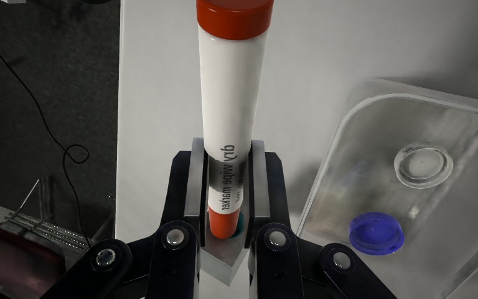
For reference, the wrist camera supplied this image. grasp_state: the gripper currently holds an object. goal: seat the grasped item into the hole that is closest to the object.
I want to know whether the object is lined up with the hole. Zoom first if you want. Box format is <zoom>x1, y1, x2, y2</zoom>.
<zoom>170, 170, 280, 280</zoom>
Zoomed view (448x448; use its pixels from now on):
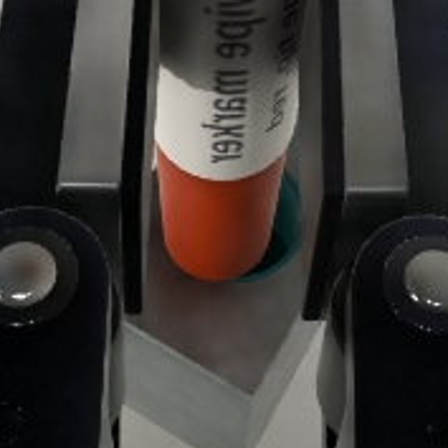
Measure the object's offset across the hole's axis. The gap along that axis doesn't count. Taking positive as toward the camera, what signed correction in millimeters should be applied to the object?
-3.3 mm
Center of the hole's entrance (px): [237, 214]
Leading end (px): [217, 230]
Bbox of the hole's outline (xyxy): [174, 156, 299, 276]
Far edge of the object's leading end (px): [220, 181]
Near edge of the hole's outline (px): [233, 276]
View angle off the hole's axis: 23°
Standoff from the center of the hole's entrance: 1.6 mm
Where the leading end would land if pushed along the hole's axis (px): [216, 235]
